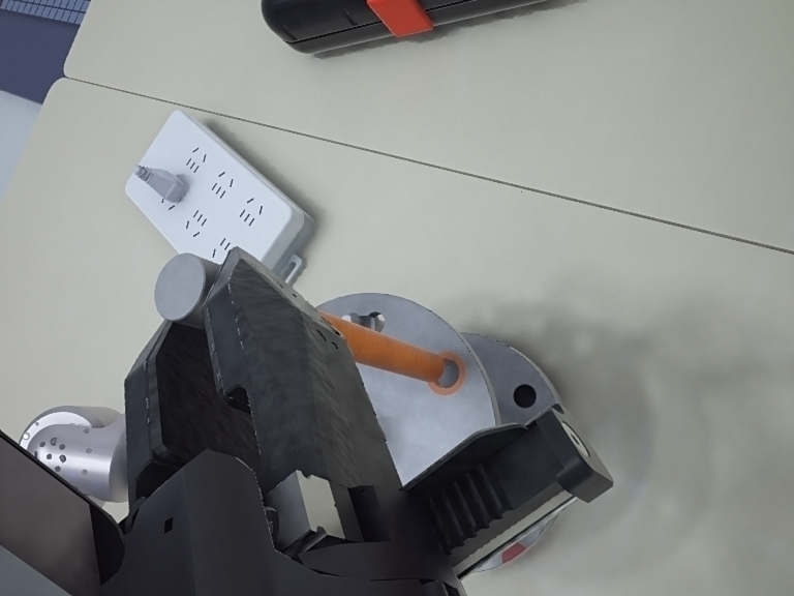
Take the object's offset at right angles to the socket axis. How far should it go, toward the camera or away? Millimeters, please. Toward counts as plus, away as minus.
+3 mm
